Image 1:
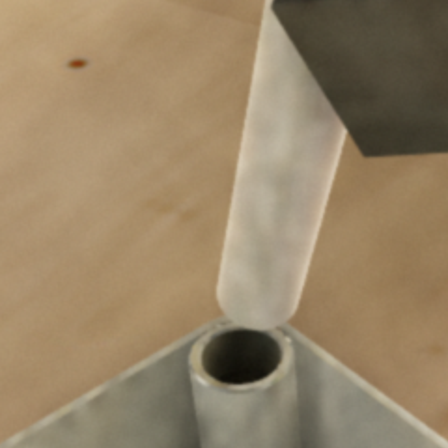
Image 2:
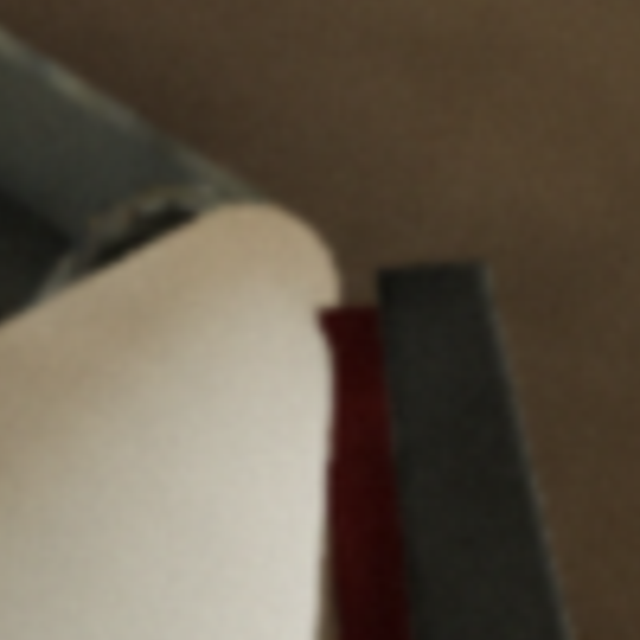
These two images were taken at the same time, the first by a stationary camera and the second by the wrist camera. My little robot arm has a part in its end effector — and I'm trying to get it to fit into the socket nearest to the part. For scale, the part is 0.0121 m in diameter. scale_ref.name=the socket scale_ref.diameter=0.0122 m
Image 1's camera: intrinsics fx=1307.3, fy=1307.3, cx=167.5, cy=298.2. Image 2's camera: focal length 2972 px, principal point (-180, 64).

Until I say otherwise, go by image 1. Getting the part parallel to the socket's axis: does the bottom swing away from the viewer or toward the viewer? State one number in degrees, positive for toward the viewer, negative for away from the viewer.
+20.7
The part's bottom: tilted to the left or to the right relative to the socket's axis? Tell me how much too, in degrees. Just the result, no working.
Left, 8.8°
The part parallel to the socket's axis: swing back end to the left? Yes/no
Yes
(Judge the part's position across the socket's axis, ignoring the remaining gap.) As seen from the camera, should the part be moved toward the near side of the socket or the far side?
near
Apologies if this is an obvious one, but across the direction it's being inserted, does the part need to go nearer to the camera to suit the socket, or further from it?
nearer
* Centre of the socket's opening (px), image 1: (240, 354)
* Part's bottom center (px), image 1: (257, 295)
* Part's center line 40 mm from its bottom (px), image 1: (294, 132)
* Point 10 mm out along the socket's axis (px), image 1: (235, 305)
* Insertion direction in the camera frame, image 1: [0.12, 0.76, 0.64]
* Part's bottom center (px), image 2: (248, 292)
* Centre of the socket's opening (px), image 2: (179, 288)
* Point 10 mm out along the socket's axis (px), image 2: (210, 255)
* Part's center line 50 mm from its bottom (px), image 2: (216, 341)
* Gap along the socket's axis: 10 mm
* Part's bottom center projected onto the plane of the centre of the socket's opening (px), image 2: (214, 325)
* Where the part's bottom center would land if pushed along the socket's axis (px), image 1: (262, 346)
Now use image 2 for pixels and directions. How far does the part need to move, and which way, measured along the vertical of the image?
3 mm toward the top
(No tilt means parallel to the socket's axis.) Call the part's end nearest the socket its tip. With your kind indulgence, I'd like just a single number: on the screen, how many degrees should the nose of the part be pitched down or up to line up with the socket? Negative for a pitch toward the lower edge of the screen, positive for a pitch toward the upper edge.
-15.9°
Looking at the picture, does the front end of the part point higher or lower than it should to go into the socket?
higher
